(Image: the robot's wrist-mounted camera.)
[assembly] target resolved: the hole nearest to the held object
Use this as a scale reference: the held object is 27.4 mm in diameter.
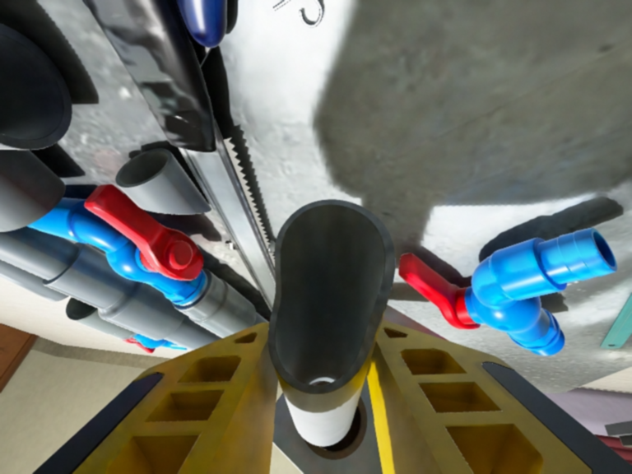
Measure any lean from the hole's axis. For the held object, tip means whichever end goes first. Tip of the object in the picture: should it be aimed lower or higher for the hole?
higher
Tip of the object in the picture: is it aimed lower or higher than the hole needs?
lower
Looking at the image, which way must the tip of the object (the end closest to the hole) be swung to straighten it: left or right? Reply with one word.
right
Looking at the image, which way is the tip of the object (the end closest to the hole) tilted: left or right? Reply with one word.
left
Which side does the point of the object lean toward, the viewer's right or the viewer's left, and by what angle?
The viewer's left, 7°
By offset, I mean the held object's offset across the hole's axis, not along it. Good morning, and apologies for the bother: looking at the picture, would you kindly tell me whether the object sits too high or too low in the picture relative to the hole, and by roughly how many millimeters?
Too high, by 1 mm
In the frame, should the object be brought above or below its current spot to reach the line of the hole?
Below
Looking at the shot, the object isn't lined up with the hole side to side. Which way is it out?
Left
